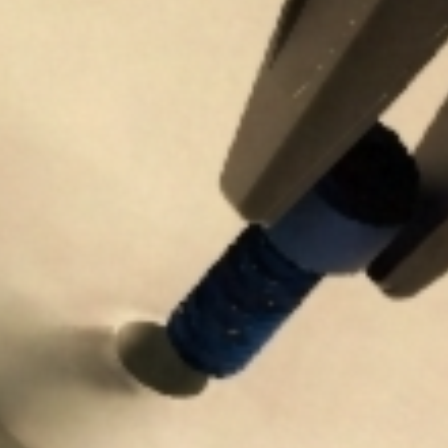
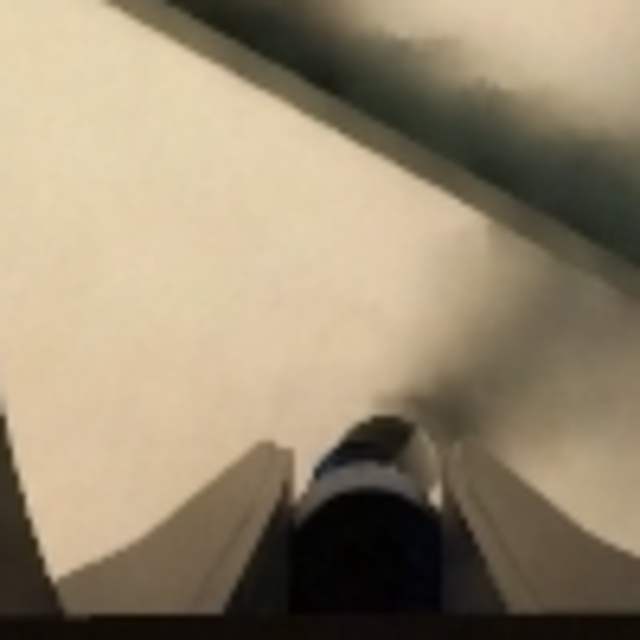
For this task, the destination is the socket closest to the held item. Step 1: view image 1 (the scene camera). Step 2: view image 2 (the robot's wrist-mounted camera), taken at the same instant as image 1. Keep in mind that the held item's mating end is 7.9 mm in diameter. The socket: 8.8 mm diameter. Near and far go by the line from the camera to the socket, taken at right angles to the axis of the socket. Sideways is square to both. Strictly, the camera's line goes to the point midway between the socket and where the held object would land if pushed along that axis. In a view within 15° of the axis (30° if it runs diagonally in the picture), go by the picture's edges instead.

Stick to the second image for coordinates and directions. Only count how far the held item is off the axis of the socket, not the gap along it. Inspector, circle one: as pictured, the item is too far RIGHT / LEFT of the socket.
Left

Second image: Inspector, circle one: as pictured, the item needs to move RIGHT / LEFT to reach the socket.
Right

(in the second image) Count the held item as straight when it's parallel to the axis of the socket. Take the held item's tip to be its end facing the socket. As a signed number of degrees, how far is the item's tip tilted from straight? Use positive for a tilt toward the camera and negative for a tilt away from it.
-10°

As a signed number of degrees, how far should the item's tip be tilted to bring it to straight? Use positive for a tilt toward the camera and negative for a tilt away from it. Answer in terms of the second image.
+10°

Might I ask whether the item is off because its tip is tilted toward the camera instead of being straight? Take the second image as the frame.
No
